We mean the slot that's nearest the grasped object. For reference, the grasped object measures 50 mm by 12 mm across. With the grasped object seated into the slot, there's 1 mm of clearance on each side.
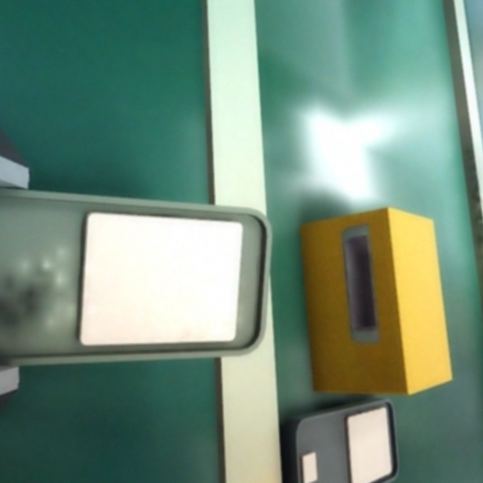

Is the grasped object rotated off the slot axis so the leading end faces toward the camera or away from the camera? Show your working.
If it were straight, the grasped object would be seen about 38° from end-on
It's seen about 65° from end-on
Its rear end leans 65 - 38 = 27° away from the camera, so its leading end points toward the camera
Answer: Toward
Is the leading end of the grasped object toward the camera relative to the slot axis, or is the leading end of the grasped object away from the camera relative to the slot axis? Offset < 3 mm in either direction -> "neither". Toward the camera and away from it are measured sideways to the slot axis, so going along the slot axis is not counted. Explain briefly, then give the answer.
Leading end at x=262, y=280, slot at x=359, y=283
Gap along the axis ≈ 118.0 mm
Pushed straight in, it lands at x=402, y=285
Its miss has a component of 42.3 px toward the camera
Scale that way ≈ 1.73 px/mm
Offset = 42.3 / 1.73 = 24.5 mm
Answer: Toward
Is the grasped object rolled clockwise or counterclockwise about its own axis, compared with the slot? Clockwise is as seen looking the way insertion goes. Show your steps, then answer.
Across its leading end, its midline runs from x=258, y=338 to x=266, y=222
Matched to the slot, that would run from x=264, y=340 to x=260, y=223
So it's rolled about 14° clockwise
Answer: Clockwise
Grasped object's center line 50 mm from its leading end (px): x=117, y=277
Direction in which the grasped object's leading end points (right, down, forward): [0.91, 0.05, 0.41]
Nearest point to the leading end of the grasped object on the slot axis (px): x=211, y=278
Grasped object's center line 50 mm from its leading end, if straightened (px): x=151, y=276
